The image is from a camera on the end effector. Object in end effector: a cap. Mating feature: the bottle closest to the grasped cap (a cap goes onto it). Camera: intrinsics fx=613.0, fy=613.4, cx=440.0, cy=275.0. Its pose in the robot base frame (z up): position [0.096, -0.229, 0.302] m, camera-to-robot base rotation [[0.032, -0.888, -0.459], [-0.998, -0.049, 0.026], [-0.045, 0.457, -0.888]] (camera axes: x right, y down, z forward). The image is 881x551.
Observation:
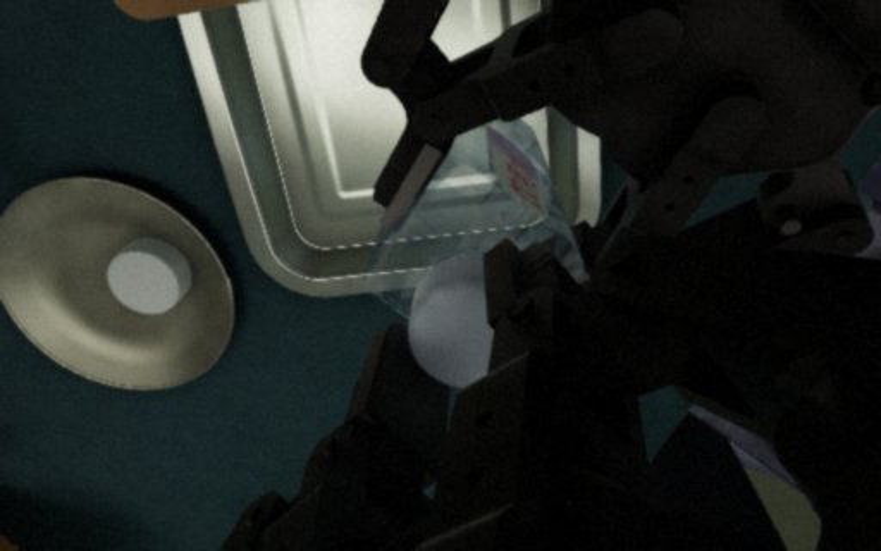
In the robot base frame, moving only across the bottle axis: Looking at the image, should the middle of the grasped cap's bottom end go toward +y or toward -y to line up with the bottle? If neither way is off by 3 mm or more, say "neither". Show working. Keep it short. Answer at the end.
Move to the right ≈ 0.2 mm, along [0.05, -1.00, 0.00]
Move away from the viewer ≈ 0.1 mm, along [-1.00, -0.05, 0.00]
y: 0.2 × -1.0 + 0.1 × -0.05 = -0.2 mm
Answer: neither
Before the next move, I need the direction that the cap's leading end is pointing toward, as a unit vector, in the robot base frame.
[-0.07, -0.01, -1.00]
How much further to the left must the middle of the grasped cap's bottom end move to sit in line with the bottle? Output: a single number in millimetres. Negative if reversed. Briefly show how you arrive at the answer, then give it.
Leading end at [470, 308], bottle at [471, 284]
Gap along the axis ≈ 12.7 mm
Pushed straight on, it lands at [470, 284]
Its miss has a component of 0.9 px to the left
Scale that way ≈ 3.68 px/mm
Offset = 0.9 / 3.68 = 0.2 mm
Answer: -0.2
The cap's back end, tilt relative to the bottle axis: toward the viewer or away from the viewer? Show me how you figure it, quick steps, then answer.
Leading end at [470, 308]
10 mm back along its center line: [469, 326]
If it were straight, that would be at [469, 329]
The difference has a component of 2.5 px toward the viewer
At about 3.56 px/mm, that's 2.5 / 3.56 = 0.7 mm
Its back end leans asin(0.7 / 10) = 4° that way, so its leading end points away from the viewer
Answer: toward
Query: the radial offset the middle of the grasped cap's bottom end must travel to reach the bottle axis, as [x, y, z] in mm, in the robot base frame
[-0.1, -0.3, 0.0]
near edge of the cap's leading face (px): [470, 254]
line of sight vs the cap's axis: 26°
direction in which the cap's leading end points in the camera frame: [0.05, -0.39, 0.92]
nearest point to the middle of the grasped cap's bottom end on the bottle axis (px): [471, 308]
